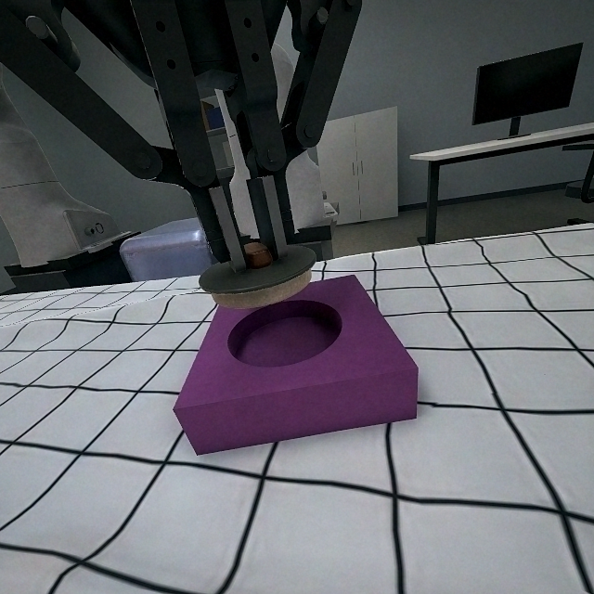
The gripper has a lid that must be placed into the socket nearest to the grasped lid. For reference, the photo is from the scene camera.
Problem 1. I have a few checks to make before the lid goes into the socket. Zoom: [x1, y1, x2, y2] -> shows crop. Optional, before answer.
[190, 210, 410, 430]
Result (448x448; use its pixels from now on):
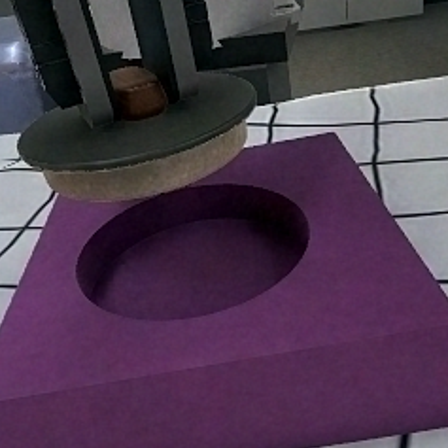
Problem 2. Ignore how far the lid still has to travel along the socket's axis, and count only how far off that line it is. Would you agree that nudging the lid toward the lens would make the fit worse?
No
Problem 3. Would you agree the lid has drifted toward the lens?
No
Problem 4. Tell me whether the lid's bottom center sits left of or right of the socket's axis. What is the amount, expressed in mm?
5.8 mm left
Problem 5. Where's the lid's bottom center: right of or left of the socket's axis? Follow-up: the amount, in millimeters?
5.8 mm left
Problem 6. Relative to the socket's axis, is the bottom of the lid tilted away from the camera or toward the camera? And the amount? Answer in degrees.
0 degrees
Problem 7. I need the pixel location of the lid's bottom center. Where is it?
(148, 152)
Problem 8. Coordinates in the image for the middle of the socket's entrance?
(191, 240)
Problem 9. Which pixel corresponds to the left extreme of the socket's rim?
(75, 268)
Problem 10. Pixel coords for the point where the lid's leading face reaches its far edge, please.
(142, 121)
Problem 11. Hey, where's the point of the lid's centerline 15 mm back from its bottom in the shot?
(134, 98)
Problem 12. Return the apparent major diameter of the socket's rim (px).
238
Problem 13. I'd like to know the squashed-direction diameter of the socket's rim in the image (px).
128
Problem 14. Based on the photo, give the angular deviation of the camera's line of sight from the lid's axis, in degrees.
68
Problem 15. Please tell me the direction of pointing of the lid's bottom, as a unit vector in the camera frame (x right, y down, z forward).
[0.18, 0.88, 0.43]
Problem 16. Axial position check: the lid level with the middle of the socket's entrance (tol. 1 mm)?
No
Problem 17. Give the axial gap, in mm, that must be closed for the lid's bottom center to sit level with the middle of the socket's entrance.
22.4 mm
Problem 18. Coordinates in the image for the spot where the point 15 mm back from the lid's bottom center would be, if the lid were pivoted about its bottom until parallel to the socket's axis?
(134, 98)
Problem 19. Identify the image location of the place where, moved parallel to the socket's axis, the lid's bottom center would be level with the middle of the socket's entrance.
(166, 225)
